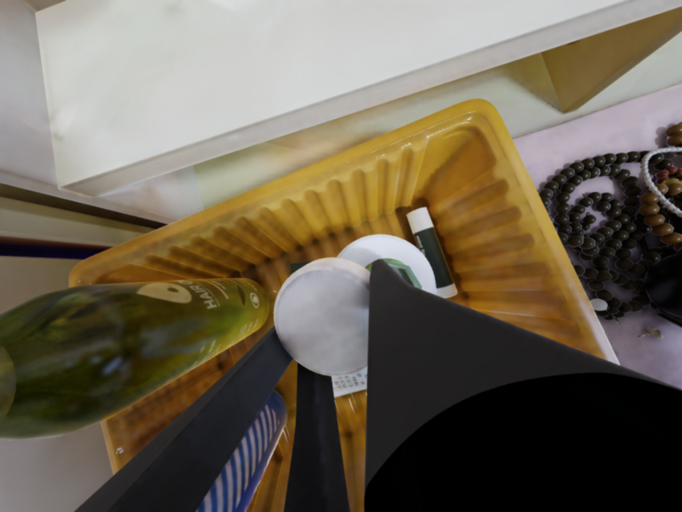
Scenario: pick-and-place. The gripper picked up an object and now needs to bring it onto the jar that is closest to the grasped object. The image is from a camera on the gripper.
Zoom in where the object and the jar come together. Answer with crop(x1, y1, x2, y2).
crop(200, 180, 480, 460)
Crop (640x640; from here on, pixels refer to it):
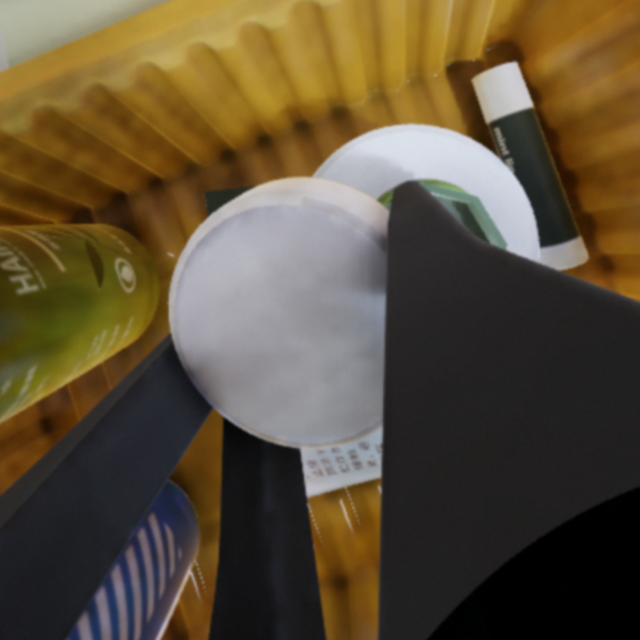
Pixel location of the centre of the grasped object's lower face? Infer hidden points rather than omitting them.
(309, 295)
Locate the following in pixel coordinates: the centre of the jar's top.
(435, 254)
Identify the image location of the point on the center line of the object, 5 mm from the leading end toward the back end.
(299, 310)
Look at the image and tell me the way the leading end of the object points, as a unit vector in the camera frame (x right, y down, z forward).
[0.22, -0.15, 0.97]
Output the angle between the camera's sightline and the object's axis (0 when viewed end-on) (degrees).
26°
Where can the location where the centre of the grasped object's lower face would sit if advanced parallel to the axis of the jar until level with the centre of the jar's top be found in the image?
(326, 270)
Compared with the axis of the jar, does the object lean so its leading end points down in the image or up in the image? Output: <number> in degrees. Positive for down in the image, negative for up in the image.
-13
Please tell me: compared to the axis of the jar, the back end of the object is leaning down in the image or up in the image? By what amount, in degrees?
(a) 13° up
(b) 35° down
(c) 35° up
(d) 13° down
d
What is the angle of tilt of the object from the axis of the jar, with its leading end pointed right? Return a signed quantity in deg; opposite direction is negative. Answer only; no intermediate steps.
8
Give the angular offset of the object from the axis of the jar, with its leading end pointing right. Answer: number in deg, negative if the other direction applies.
8
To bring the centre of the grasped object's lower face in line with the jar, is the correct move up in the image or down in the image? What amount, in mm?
Up, 3.2 mm
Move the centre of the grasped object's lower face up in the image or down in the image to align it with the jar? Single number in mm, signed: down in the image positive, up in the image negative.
-3.2
